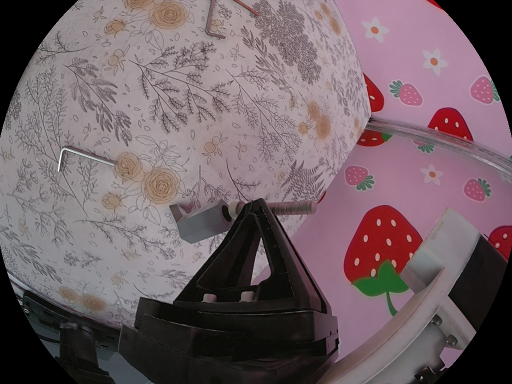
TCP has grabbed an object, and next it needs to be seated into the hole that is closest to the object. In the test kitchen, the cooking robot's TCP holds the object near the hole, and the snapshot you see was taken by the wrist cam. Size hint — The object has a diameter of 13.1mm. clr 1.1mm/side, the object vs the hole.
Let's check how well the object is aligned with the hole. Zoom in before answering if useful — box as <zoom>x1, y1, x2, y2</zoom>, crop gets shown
<zoom>200, 150, 310, 260</zoom>
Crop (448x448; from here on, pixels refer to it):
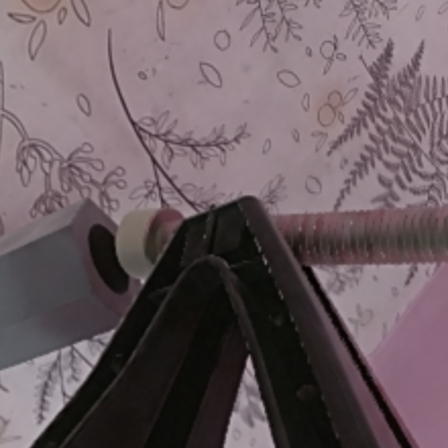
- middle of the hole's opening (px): [109, 258]
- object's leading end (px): [138, 243]
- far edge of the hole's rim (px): [123, 252]
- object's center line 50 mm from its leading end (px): [386, 236]
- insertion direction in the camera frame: [-0.89, 0.39, 0.23]
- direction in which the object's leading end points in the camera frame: [-0.79, 0.08, 0.60]
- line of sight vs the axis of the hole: 65.5°
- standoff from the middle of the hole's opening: 10.7 mm
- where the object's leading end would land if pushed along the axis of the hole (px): [91, 263]
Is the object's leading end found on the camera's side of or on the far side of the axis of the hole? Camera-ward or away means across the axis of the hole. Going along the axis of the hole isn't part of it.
camera's side
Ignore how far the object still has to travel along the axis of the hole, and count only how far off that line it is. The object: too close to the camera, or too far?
Too close
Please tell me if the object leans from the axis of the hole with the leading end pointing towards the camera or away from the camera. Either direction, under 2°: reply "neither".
away
